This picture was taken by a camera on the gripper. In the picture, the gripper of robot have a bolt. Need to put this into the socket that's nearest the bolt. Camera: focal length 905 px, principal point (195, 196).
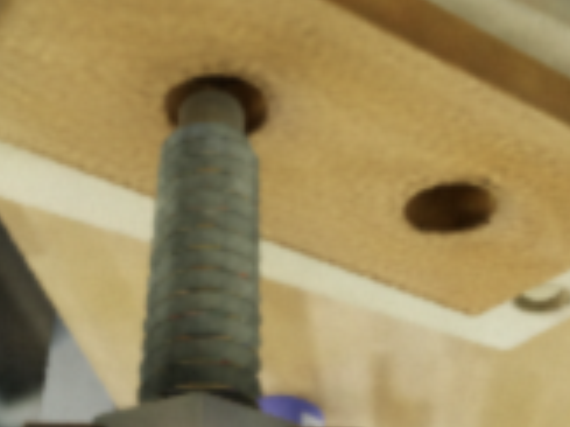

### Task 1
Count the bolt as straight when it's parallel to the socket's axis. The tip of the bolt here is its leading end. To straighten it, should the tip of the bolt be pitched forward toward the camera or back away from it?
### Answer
The tip should be pitched forward toward the camera.

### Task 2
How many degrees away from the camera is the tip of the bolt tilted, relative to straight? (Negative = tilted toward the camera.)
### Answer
7°

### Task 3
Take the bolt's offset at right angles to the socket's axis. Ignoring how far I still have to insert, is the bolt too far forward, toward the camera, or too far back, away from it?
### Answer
It's too far forward.
